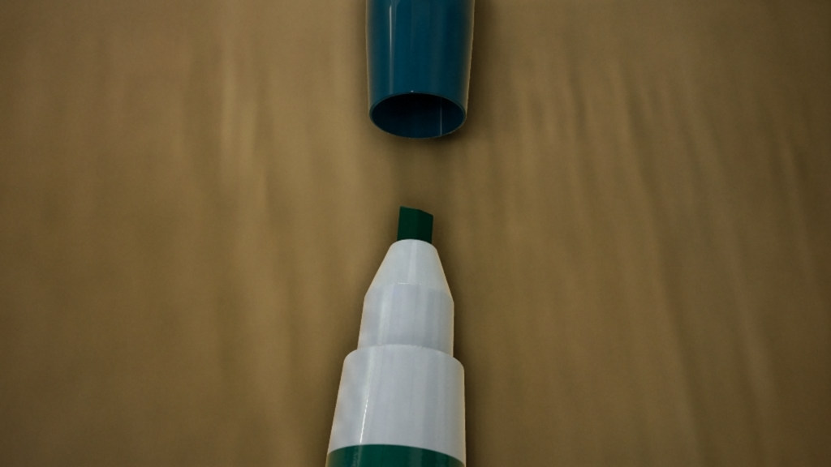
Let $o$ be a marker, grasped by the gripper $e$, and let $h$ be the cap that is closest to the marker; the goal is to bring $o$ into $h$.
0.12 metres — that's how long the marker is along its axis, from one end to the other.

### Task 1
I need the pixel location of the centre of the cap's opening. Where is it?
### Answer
(417, 116)
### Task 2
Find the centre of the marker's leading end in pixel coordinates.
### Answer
(413, 204)
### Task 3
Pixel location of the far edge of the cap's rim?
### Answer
(417, 137)
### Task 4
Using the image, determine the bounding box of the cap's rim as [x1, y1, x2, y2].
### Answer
[372, 93, 463, 137]
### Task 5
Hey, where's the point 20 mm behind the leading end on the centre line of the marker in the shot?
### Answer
(402, 335)
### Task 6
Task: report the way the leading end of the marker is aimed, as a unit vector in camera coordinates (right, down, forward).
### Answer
[0.07, -0.88, 0.47]
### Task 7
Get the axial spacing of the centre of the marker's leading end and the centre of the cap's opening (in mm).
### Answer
11.5 mm
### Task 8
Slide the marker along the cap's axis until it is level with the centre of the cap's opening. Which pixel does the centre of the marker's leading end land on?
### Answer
(415, 132)
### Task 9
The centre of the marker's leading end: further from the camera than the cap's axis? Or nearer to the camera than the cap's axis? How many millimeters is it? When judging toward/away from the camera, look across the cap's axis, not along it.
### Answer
Further, 5.0 mm
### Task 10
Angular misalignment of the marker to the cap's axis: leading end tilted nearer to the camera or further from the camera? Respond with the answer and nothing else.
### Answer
Further
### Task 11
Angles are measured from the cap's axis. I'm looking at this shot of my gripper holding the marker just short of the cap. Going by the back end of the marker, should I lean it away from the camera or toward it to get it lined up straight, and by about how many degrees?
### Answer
Away from the camera, 6.3°
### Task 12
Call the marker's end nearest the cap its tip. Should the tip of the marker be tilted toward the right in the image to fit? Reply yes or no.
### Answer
no
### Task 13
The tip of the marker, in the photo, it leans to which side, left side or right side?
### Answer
right
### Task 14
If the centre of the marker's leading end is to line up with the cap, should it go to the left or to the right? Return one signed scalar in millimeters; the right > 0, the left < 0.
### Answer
0.3
